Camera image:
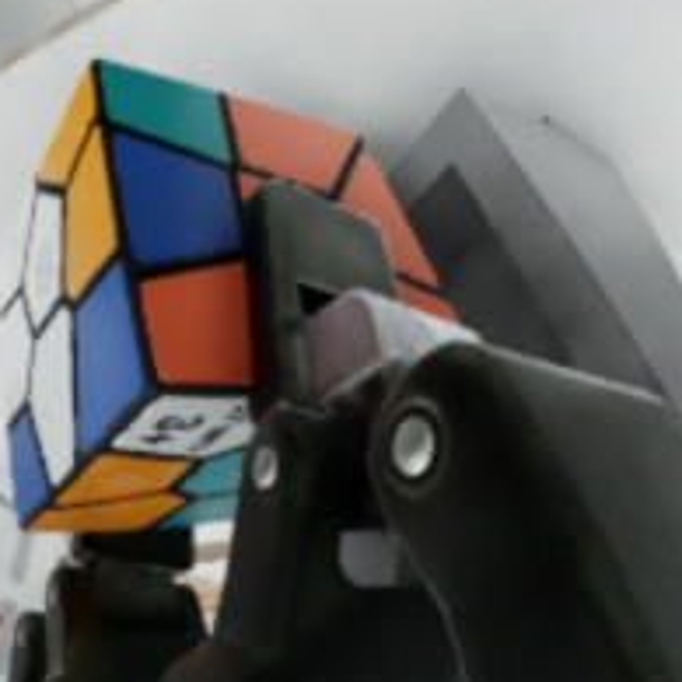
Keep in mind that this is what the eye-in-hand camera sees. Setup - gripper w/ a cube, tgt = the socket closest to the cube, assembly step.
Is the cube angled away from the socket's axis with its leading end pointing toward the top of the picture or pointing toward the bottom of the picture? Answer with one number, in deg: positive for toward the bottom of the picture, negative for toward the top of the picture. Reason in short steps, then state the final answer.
Leading end at (328, 330)
50 mm back along its center line: (88, 312)
If it were straight, that would be at (88, 313)
The difference has a component of 1.2 px toward the top of the picture
At about 6.22 px/mm, that's 1.2 / 6.22 = 0.2 mm
Its back end leans asin(0.2 / 50) = 0° that way
So: 0

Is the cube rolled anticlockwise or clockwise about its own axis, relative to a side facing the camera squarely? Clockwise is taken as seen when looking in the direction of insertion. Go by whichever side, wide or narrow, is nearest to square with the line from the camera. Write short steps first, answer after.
Across its leading end, its midline runs from (286, 221) to (379, 461)
Square to the camera, that would run from (335, 190) to (319, 471)
So it's rolled about 34° anticlockwise
So: Anticlockwise

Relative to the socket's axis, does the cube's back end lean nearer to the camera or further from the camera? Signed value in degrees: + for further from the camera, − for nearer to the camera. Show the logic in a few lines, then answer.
If it were straight, the cube would be seen about 49° from end-on
It's seen about 49° from end-on
Its back end leans 49 - 49 = 0°
So: 0

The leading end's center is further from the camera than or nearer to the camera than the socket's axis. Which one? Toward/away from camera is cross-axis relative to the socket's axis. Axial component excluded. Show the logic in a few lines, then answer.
Leading end at (328, 330), socket at (420, 360)
Gap along the axis ≈ 24.2 mm
Pushed straight in, it lands at (410, 333)
Its miss has a component of 11.2 px further from the camera
Scale that way ≈ 3.38 px/mm
Offset = 11.2 / 3.38 = 3.3 mm
So: Further
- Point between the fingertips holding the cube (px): (211, 302)
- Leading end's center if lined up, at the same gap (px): (338, 362)
